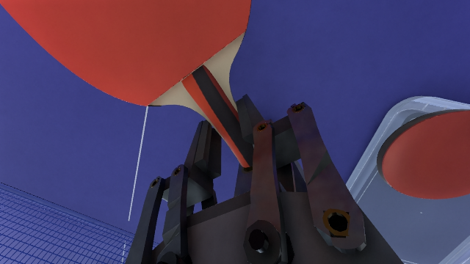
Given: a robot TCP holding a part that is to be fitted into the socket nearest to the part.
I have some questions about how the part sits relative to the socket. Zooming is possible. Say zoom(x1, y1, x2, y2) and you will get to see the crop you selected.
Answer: zoom(150, 60, 280, 190)
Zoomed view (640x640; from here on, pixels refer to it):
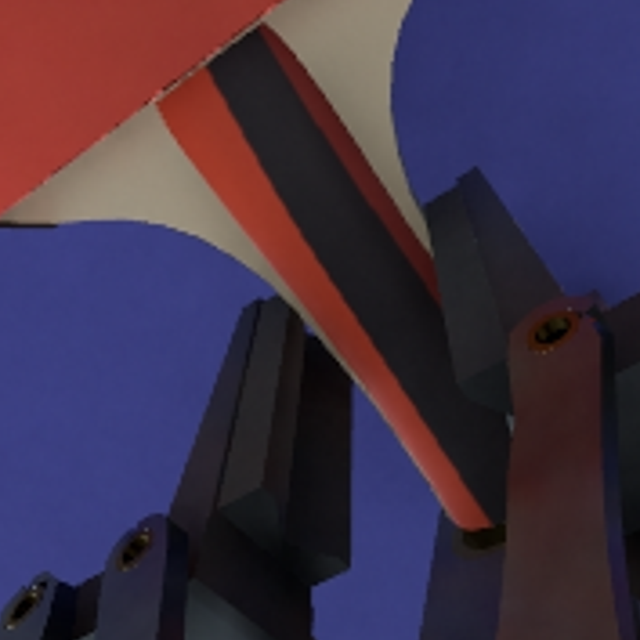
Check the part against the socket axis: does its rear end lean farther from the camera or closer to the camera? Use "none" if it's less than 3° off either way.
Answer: Closer
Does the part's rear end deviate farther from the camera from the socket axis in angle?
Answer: No
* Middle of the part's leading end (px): (517,479)
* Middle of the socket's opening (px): (529,496)
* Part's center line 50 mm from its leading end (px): (392,308)
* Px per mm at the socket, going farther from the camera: 2.0
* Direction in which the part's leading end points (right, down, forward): [0.54, 0.73, 0.41]
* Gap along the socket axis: 4.8 mm
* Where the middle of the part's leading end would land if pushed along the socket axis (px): (529,495)
